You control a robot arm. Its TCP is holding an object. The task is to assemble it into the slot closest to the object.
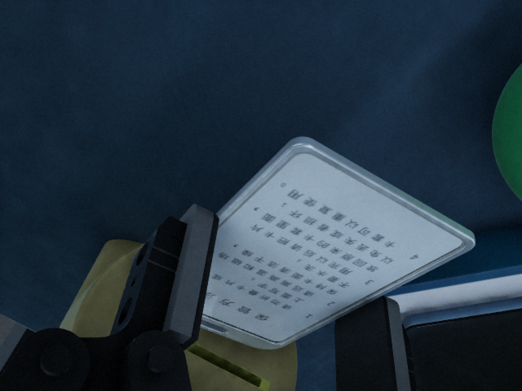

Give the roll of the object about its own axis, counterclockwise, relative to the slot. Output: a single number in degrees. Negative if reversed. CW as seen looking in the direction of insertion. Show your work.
Across its leading end, its midline runs from (145, 303) to (259, 346)
Matched to the slot, that would run from (148, 295) to (257, 354)
So it's rolled about 8° counterclockwise
Answer: 8

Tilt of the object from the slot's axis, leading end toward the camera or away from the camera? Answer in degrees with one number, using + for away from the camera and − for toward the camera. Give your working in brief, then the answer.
If it were straight, the object would be seen about 26° from end-on
It's seen about 33° from end-on
Its tail end leans 33 - 26 = 7° away from the camera, so its leading end points toward the camera
Answer: -7

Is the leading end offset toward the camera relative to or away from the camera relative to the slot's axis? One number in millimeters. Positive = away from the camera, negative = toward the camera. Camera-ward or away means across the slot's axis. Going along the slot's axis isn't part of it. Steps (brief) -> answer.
Leading end at (205, 325), slot at (196, 350)
Gap along the axis ≈ 7.7 mm
Pushed straight in, it lands at (196, 329)
Its miss has a component of 7.3 px away from the camera
Scale that way ≈ 2.55 px/mm
Offset = 7.3 / 2.55 = 2.9 mm
Answer: 2.9

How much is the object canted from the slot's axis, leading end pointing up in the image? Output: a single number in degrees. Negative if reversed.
-5

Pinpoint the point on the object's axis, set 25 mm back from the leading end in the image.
(241, 300)

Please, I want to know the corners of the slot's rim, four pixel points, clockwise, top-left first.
(129, 309), (262, 378), (259, 387), (124, 318)

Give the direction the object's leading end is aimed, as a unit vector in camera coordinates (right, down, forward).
[-0.54, 0.50, 0.68]

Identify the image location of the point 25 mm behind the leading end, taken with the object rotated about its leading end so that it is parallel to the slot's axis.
(236, 310)

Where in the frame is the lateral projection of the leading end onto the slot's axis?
(205, 346)
